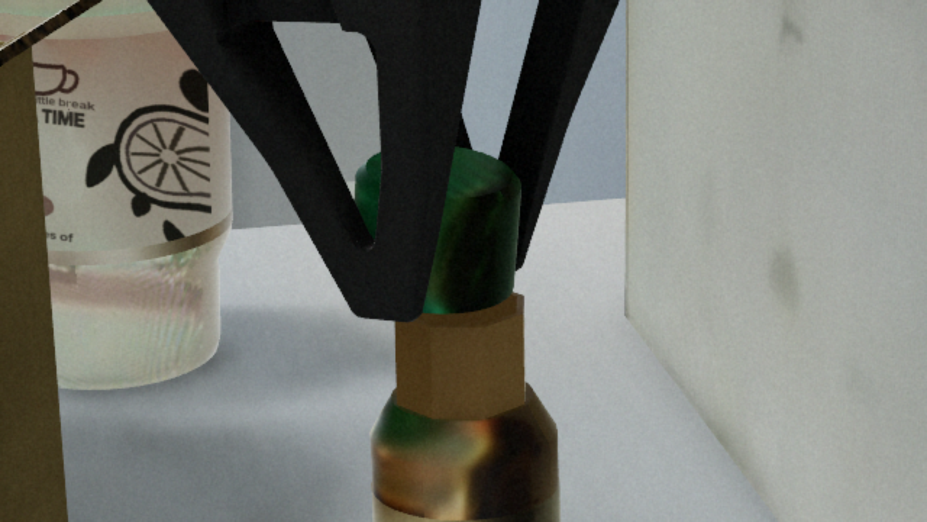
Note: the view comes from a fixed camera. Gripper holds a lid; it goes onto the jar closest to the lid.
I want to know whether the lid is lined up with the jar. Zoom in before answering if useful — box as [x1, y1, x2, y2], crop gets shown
[270, 170, 590, 490]
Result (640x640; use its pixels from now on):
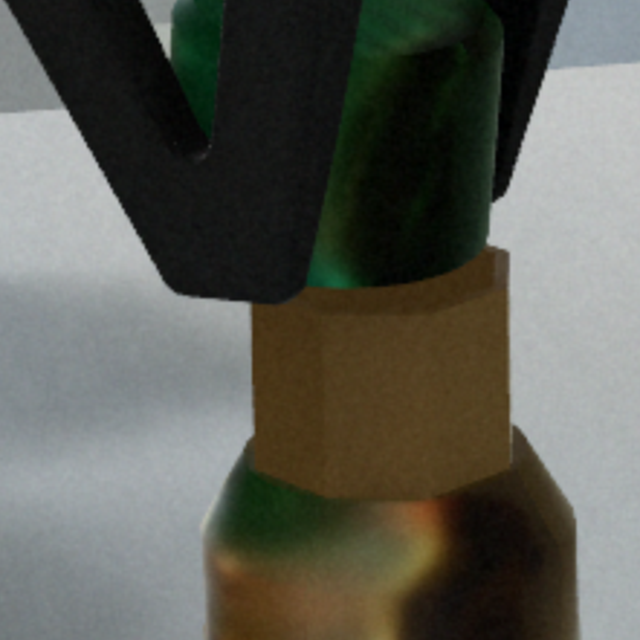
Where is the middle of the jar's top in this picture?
[379, 268]
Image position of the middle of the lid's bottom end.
[325, 222]
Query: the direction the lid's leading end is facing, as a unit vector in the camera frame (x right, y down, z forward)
[-0.08, 0.92, 0.39]
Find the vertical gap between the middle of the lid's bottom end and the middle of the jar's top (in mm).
6.1 mm
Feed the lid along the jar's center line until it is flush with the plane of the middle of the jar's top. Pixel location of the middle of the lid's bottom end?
[327, 281]
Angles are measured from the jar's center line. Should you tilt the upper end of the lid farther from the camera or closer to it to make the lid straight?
farther
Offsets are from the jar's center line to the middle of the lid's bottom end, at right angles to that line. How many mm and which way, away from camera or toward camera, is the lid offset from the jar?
3.2 mm toward the camera.
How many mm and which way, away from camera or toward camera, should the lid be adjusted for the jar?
3.2 mm away from the camera.
